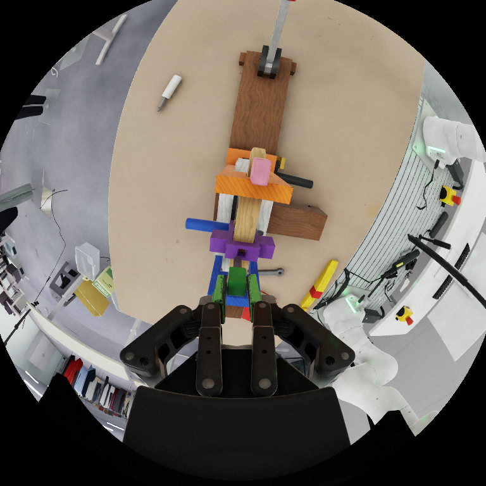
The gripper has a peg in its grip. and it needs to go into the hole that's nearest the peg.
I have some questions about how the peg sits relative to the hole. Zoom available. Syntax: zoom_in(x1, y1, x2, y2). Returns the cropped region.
zoom_in(180, 210, 280, 310)
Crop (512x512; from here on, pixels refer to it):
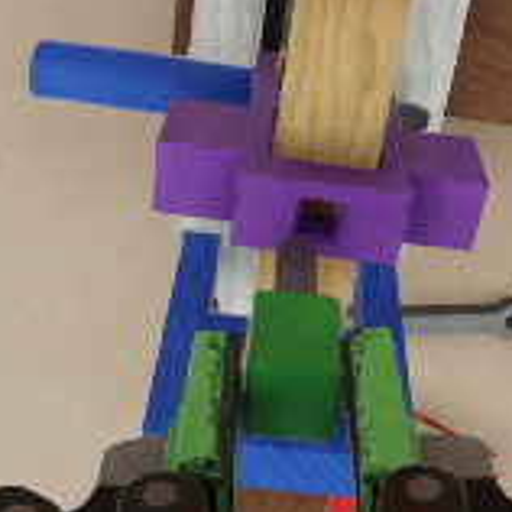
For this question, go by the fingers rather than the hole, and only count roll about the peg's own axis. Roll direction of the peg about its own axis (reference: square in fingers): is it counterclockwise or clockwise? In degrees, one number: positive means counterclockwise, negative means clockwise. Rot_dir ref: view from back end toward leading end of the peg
-6
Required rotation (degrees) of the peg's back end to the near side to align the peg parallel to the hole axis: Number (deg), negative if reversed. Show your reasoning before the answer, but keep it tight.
If it were straight, the peg would be seen about 34° from end-on
It's seen about 30° from end-on
Its back end leans 34 - 30 = 4° to the near side, so its leading end points to the far side
=> -4
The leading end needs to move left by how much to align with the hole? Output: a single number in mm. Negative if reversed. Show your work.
Leading end at x=295, y=250, hole at x=319, y=221
Gap along the axis ≈ 1.1 mm
Pushed straight in, it lands at x=295, y=247
Its miss has a component of 23.7 px left
Scale that way ≈ 4.78 px/mm
Offset = 23.7 / 4.78 = 5.0 mm
=> -5.0
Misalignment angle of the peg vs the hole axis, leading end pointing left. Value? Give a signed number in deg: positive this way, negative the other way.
1
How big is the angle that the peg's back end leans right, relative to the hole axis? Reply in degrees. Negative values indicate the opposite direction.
1
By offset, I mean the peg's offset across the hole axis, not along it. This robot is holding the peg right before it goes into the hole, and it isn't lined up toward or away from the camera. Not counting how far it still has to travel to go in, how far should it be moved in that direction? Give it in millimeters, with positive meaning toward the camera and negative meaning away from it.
+6.7 mm
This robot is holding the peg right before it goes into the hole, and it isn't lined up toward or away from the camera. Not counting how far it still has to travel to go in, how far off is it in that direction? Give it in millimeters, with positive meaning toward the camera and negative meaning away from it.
-6.7 mm
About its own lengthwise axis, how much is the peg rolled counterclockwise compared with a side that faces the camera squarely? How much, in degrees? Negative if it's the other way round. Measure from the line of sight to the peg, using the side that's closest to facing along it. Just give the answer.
-5
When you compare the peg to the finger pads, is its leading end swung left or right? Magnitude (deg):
0°
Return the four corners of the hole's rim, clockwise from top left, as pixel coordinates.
x=300, y=199, x=345, y=204, x=338, y=242, x=294, y=236
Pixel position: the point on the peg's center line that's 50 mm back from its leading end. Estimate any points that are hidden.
x=292, y=400
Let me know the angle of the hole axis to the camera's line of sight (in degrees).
33°
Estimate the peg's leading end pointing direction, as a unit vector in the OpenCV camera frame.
[-0.02, -0.42, 0.91]
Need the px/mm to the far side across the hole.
4.1
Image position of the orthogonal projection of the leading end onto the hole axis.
x=319, y=223
